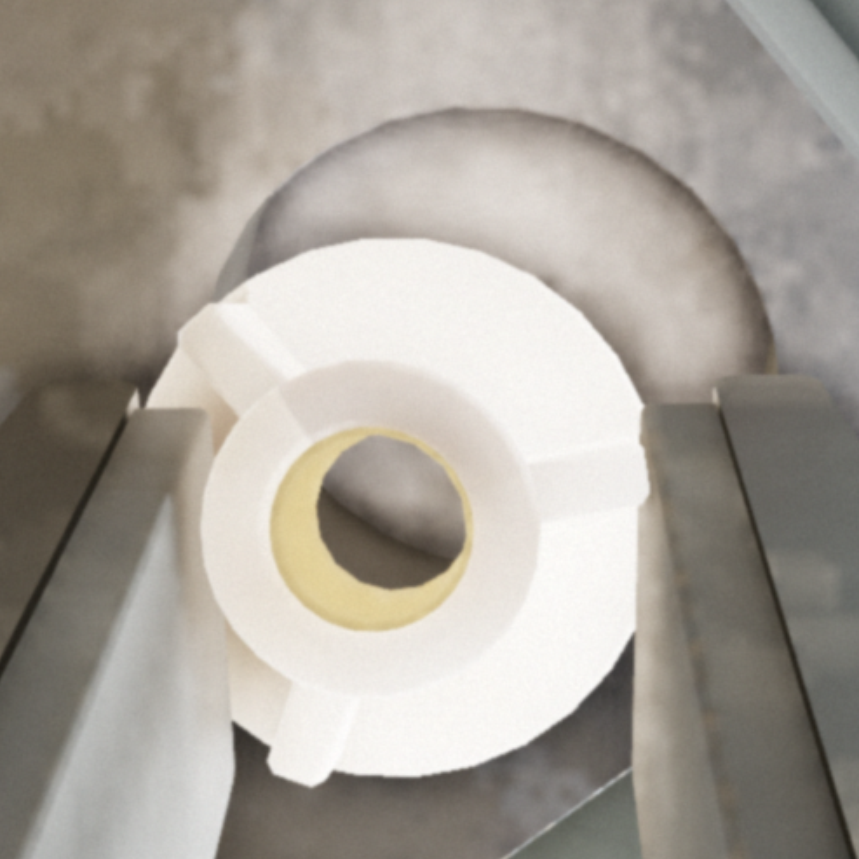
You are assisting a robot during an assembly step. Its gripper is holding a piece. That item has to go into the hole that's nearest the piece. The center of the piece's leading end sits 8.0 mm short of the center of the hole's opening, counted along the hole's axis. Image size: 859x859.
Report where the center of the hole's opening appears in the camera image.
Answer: (485, 397)

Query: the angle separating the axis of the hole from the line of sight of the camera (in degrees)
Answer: 21

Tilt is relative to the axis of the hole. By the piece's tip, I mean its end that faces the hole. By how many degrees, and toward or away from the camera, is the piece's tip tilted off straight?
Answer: 21 degrees, away from the camera.

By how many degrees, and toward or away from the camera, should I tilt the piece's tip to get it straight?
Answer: 21 degrees, toward the camera.

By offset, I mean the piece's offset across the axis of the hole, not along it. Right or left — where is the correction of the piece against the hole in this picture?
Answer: Right

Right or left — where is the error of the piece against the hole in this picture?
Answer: Left

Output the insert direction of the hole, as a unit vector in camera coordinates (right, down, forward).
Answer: [0.10, -0.47, 0.88]

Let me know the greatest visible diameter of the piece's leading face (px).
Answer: 529

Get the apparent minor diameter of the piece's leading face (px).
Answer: 520

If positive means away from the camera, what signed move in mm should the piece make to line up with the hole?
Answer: -3.3 mm

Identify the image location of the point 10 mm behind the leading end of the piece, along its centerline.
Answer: (383, 520)

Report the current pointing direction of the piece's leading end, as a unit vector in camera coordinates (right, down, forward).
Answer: [0.02, -0.13, 0.99]

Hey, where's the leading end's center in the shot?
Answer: (397, 509)

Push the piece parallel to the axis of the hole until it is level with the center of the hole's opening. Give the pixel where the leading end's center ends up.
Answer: (418, 445)
